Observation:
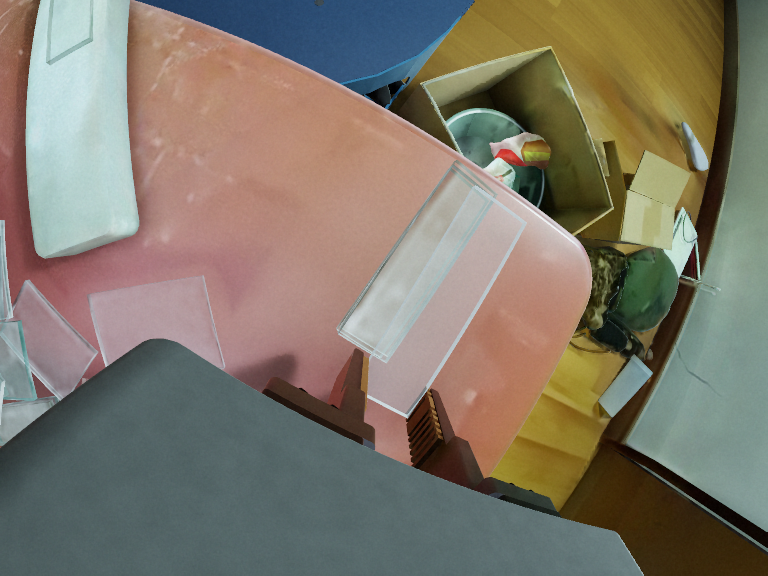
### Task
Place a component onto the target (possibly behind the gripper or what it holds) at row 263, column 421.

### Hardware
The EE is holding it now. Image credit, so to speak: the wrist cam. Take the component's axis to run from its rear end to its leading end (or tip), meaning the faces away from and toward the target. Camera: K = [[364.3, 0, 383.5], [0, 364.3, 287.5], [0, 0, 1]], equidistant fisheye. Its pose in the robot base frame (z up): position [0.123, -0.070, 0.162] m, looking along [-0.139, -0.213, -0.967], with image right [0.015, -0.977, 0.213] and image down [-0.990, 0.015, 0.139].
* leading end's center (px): (441, 303)
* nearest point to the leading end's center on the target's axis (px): (433, 266)
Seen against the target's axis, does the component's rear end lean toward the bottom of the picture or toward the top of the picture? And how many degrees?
up, 1 degree
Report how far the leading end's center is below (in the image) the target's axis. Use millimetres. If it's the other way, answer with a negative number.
13
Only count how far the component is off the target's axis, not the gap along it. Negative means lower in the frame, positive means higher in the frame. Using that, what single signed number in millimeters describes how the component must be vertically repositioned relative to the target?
+13 mm
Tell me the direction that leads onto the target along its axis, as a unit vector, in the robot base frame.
[0.00, 0.00, -1.00]
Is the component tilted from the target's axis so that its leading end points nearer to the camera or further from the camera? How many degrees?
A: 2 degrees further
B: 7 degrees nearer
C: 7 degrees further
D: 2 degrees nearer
C
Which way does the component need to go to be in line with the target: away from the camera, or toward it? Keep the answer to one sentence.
It needs to go toward the camera.
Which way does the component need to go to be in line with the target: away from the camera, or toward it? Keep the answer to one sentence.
It needs to go toward the camera.
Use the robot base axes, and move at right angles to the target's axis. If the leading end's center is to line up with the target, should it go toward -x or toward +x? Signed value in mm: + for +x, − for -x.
15
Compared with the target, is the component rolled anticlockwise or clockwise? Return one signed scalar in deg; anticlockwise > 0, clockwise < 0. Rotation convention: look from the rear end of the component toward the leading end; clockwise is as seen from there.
3
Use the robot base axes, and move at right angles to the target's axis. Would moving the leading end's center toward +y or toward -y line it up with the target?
+y
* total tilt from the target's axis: 7 degrees
